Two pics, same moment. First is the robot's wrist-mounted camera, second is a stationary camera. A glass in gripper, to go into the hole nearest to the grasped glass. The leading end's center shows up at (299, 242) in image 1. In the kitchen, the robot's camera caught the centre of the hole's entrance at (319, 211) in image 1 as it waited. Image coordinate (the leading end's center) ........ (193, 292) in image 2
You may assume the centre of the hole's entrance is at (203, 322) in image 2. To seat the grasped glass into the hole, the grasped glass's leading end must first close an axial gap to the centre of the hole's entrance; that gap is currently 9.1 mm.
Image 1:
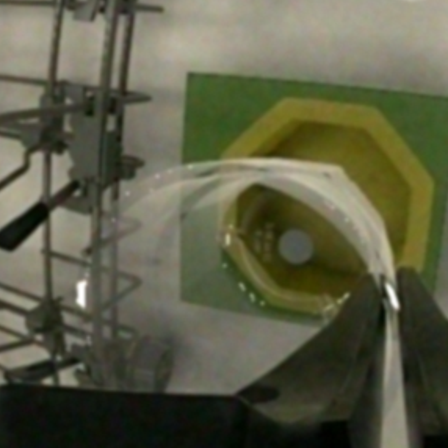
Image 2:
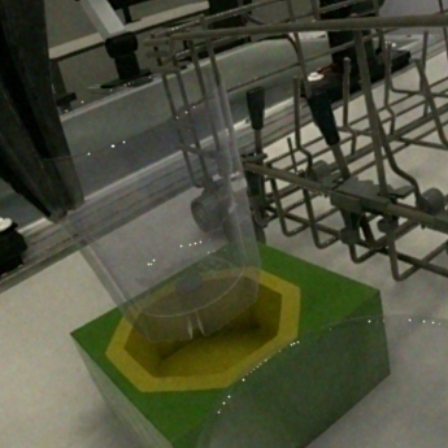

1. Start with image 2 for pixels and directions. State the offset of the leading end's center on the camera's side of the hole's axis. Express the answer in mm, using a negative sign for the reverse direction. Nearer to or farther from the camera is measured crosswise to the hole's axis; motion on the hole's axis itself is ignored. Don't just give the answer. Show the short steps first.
Image 2: leading end at (193, 292), hole at (203, 322)
Image 1: leading end at (299, 242), hole at (319, 211)
Let g be the gap along the axis, d the offset away from image 2's camera, and s the offset to the right in image 2
s ≈ 0.2 mm
In image 2 it looks 14.0 mm out along the axis: 0.83 g + 0.56 d = 14.0
In image 1 it looks 13.4 mm out along the axis: 0.33 g + 0.89 d + 0.3 s = 13.4
Solving: g = 9.0 mm, d = 11.6 mm
Answer: -11.6
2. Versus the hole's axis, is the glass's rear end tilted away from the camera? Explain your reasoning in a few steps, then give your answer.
Leading end at (193, 292)
50 mm back along its center line: (153, 198)
If it were straight, that would be at (160, 192)
The difference has a component of 2.4 px toward the camera
At about 0.86 px/mm, that's 2.4 / 0.86 = 2.8 mm
Its rear end leans asin(2.8 / 50) = 3° that way, so its leading end points away from the camera
Answer: No
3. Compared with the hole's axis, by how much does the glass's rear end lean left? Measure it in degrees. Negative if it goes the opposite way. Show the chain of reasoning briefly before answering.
Leading end at (193, 292)
50 mm back along its center line: (153, 198)
If it were straight, that would be at (160, 192)
The difference has a component of 8.6 px left
At about 2.44 px/mm, that's 8.6 / 2.44 = 3.5 mm
Its rear end leans asin(3.5 / 50) = 4° that way, so its leading end points right
Answer: +4
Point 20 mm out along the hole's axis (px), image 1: (305, 224)
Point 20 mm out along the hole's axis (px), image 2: (190, 285)
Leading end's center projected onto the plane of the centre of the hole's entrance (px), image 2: (199, 308)
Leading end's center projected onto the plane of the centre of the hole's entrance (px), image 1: (305, 235)
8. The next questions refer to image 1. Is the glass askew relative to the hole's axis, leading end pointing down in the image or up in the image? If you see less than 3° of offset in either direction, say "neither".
neither
